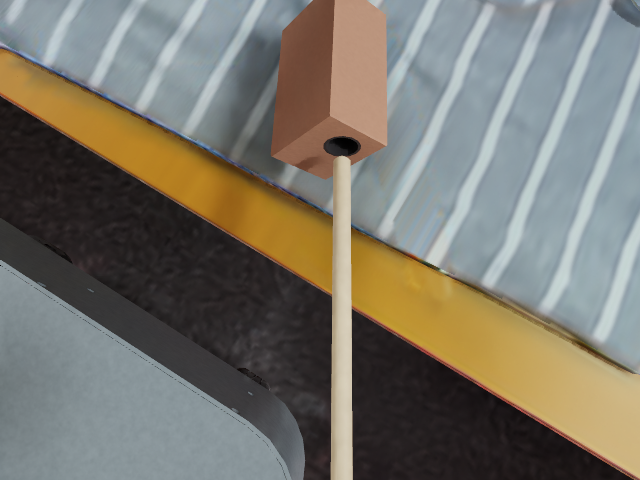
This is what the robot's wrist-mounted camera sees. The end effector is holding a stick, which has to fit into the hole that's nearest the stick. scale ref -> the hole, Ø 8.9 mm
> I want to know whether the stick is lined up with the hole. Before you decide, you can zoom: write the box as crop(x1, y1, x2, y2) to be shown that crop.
crop(270, 100, 430, 260)
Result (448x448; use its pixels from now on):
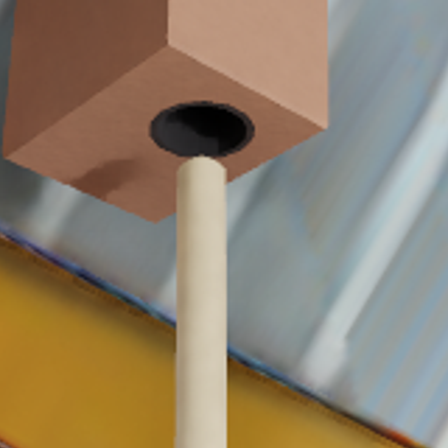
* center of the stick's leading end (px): (201, 163)
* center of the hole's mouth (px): (201, 131)
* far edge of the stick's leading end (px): (200, 176)
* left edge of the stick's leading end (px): (177, 163)
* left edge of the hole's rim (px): (156, 130)
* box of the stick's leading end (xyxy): [177, 150, 224, 176]
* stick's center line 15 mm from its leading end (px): (201, 304)
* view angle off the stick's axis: 58°
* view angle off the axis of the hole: 57°
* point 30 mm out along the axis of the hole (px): (192, 418)
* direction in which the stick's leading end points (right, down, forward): [0.02, -0.93, 0.38]
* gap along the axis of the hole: 4.6 mm
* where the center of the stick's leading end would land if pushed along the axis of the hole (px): (202, 122)

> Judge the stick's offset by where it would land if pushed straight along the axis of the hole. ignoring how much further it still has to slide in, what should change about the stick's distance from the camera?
make it farther

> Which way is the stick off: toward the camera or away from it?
Toward the camera, 1.6 mm.

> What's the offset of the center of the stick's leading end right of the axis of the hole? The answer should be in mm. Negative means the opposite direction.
0.0

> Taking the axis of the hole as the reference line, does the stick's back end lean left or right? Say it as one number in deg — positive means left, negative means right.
-2

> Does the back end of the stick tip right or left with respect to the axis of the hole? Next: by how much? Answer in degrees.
2° right
